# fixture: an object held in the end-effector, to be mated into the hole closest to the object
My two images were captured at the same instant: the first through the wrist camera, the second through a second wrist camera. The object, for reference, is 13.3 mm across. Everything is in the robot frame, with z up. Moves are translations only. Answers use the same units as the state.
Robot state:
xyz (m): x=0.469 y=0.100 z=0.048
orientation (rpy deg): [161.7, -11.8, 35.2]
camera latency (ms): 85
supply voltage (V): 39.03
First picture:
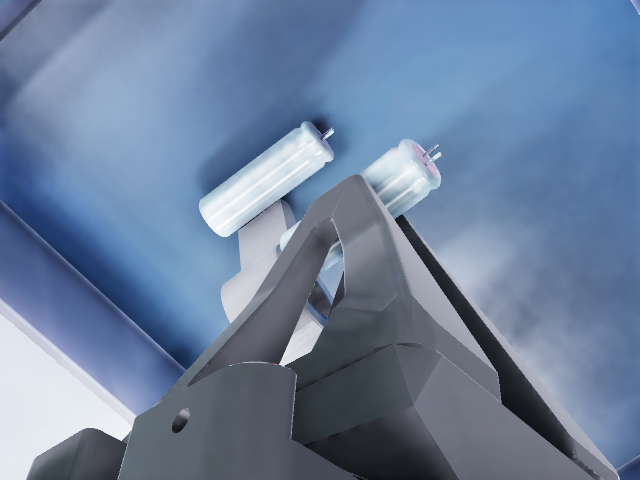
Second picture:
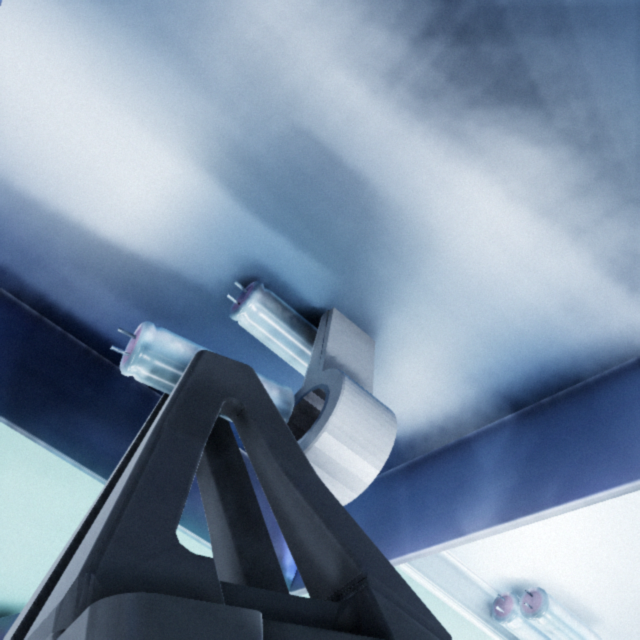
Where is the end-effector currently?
x=0.469 y=0.100 z=0.048
